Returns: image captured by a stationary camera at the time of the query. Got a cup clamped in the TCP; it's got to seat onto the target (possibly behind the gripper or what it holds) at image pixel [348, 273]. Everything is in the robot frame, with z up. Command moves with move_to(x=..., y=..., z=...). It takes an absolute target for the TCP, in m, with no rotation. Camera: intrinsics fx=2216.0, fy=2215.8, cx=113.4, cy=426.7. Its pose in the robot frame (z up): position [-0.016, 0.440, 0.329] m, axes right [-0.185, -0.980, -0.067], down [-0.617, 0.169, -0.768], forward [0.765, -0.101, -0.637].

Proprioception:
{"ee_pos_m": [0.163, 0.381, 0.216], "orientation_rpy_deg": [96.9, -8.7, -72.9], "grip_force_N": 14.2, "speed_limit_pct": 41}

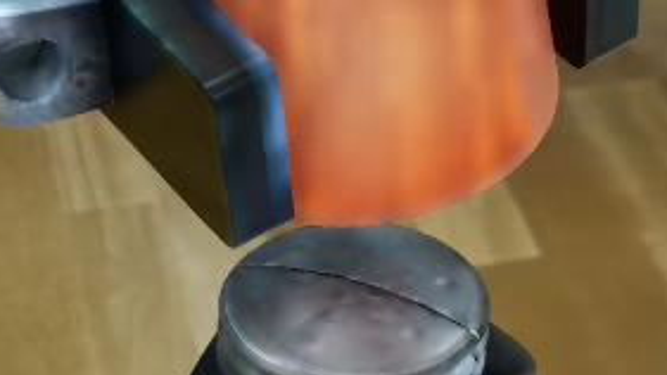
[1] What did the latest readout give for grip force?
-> 14.2 N
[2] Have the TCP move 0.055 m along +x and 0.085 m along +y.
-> move_to(x=0.218, y=0.466, z=0.216)
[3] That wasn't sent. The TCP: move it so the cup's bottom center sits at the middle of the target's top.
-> move_to(x=0.164, y=0.382, z=0.193)
